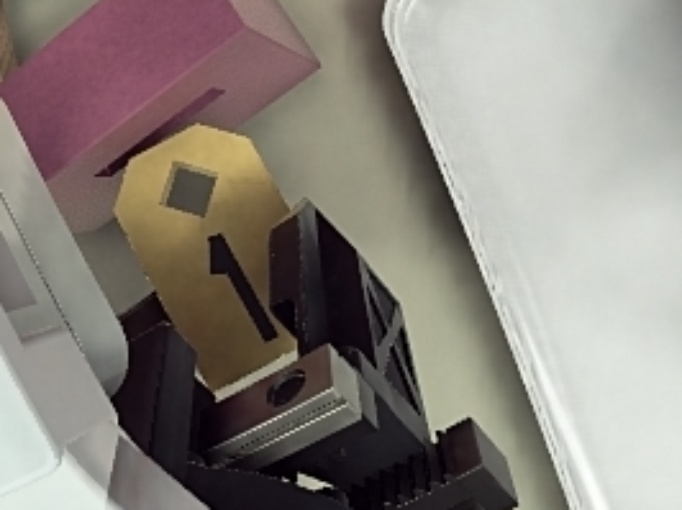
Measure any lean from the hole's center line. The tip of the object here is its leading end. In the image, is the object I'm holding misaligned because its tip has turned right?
Yes
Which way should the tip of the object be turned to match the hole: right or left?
Left
